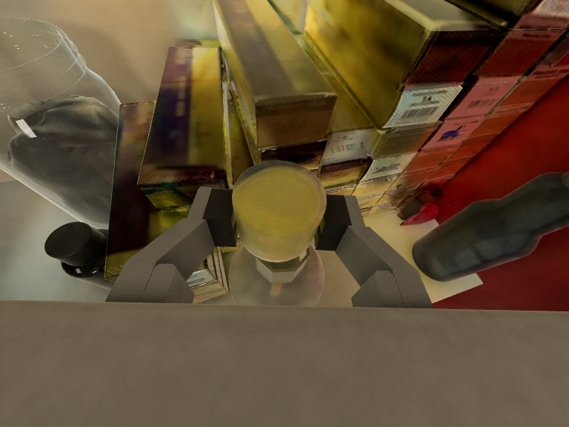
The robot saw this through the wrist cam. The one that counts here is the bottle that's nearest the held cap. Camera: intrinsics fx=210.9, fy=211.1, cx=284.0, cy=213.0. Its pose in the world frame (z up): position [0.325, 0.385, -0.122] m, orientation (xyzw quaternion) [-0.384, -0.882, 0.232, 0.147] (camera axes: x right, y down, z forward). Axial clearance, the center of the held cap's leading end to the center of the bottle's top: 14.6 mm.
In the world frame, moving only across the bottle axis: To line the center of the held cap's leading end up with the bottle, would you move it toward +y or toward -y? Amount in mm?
+y, 4.8 mm
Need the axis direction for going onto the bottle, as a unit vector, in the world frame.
[0.00, 0.00, -1.00]
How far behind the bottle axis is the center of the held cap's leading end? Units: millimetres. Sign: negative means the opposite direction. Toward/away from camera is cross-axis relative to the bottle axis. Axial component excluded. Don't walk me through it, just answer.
+2.6
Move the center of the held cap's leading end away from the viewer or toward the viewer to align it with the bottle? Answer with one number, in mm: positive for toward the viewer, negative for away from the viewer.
+2.6
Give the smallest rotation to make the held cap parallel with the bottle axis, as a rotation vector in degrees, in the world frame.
[0, 1, 0]
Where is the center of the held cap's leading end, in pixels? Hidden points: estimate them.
(276, 226)
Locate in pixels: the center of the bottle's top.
(282, 245)
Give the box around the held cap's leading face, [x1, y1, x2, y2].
[238, 196, 313, 263]
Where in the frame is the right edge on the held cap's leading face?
(313, 232)
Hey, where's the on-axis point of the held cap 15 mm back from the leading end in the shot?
(278, 208)
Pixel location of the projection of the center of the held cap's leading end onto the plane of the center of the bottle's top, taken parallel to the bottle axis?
(275, 240)
